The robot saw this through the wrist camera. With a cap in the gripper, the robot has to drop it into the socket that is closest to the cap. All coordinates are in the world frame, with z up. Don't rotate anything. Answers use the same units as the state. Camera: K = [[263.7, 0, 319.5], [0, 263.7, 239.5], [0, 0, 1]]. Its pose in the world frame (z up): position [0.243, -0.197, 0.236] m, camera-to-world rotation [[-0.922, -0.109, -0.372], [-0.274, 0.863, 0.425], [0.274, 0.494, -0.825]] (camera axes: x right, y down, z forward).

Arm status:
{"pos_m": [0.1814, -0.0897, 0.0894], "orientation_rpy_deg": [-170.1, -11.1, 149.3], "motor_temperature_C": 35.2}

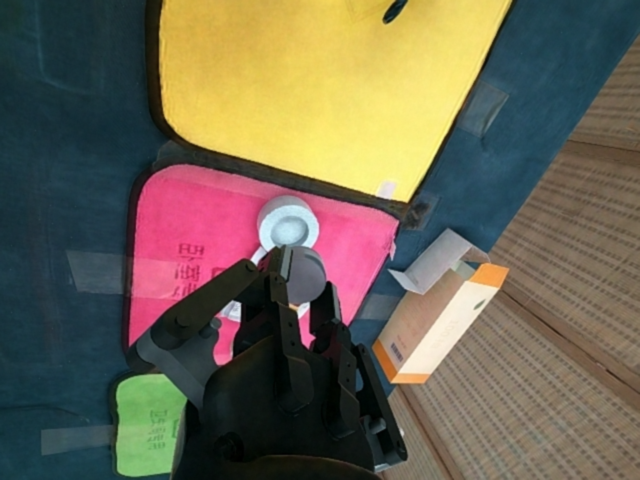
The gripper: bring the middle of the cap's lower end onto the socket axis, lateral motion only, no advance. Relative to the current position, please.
[-0.0097, 0.0095, 0.0000]
